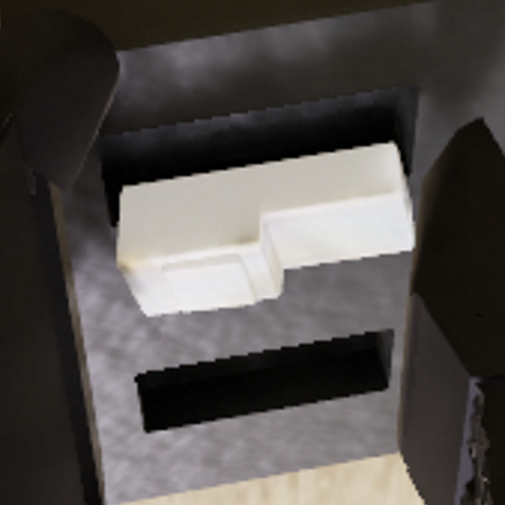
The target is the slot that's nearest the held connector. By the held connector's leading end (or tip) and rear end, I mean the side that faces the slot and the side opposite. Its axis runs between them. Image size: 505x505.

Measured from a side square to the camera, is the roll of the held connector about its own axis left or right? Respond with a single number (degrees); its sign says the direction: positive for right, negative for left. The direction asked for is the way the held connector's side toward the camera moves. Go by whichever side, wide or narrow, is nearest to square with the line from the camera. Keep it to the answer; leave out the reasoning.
-13
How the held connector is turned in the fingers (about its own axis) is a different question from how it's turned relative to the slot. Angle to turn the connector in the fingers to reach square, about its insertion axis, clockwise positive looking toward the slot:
+12°
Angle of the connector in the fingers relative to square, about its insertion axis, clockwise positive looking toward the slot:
-12°
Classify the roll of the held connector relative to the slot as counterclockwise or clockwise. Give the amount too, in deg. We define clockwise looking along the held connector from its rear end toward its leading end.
13 deg counterclockwise
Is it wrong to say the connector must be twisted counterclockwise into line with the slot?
Yes
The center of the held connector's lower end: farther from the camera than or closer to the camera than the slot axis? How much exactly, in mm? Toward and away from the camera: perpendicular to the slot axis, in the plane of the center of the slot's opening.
0.6 mm farther
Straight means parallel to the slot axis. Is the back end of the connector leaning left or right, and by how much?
Left, 11°
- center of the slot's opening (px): (260, 158)
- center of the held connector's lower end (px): (266, 192)
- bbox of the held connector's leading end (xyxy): [120, 138, 410, 241]
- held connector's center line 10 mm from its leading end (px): (267, 279)
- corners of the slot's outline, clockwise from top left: (96, 137), (420, 83), (410, 177), (110, 228)
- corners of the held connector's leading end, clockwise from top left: (120, 184), (395, 138), (410, 200), (148, 241)
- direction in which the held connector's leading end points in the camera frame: [0.01, -0.79, 0.61]
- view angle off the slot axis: 50 deg
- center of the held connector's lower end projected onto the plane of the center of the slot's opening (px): (258, 163)
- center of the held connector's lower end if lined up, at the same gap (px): (268, 187)
